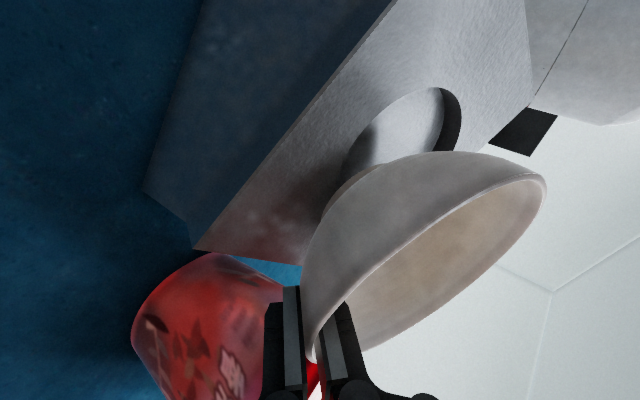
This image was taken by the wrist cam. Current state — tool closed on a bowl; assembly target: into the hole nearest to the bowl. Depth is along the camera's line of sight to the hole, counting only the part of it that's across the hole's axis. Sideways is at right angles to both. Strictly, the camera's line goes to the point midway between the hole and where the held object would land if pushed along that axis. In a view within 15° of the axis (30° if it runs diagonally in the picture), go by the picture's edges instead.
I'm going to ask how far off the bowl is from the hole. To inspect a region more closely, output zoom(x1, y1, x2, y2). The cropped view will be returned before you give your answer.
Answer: zoom(170, 0, 550, 380)
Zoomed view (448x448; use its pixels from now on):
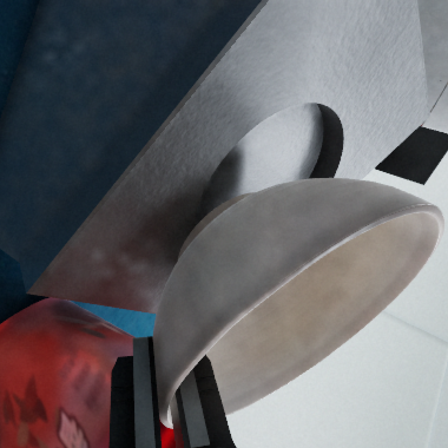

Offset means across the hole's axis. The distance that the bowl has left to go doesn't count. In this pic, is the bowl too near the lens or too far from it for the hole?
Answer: Too far
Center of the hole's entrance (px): (272, 192)
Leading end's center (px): (229, 242)
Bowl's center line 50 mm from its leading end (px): (302, 331)
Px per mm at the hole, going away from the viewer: 1.2
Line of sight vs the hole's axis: 57°
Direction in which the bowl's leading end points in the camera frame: [-0.45, -0.66, 0.61]
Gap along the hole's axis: 3.5 mm
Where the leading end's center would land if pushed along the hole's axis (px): (225, 237)
